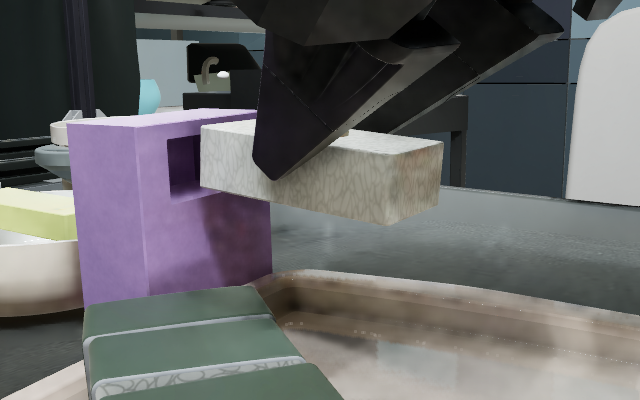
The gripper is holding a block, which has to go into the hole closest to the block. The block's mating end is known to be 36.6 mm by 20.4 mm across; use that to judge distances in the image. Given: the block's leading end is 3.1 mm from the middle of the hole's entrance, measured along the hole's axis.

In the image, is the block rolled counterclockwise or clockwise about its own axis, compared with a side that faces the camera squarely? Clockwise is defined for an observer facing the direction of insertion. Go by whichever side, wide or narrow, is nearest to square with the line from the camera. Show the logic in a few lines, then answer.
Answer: Across its leading end, its midline runs from [233, 179] to [234, 121]
Square to the camera, that would run from [229, 179] to [238, 121]
So it's rolled about 12° counterclockwise
Answer: counterclockwise
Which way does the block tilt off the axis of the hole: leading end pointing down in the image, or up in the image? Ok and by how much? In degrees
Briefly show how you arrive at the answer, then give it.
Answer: Leading end at [233, 150]
50 mm back along its center line: [358, 171]
If it were straight, that would be at [357, 159]
The difference has a component of 12.3 px down in the image
At about 3.25 px/mm, that's 12.3 / 3.25 = 3.8 mm
Its back end leans asin(3.8 / 50) = 4° that way, so its leading end points up in the image
Answer: up, 4°
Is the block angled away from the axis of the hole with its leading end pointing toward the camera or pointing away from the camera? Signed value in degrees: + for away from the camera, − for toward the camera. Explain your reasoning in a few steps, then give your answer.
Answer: Leading end at [233, 150]
50 mm back along its center line: [358, 171]
If it were straight, that would be at [357, 159]
The difference has a component of 2.7 px away from the camera
At about 1.66 px/mm, that's 2.7 / 1.66 = 1.6 mm
Its back end leans asin(1.6 / 50) = 2° that way, so its leading end points toward the camera
Answer: -2
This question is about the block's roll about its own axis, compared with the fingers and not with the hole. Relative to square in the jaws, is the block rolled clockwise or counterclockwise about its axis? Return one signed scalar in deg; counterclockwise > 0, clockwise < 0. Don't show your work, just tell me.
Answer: -4
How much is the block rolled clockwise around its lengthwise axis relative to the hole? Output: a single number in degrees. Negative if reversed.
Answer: 1
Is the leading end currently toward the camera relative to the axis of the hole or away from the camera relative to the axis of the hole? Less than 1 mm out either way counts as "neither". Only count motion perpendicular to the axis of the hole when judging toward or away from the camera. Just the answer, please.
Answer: away
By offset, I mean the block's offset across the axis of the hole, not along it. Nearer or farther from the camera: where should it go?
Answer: nearer
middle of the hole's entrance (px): [209, 164]
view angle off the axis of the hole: 47°
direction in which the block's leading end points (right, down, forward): [-0.84, -0.17, 0.52]
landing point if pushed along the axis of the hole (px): [227, 150]
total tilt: 5°
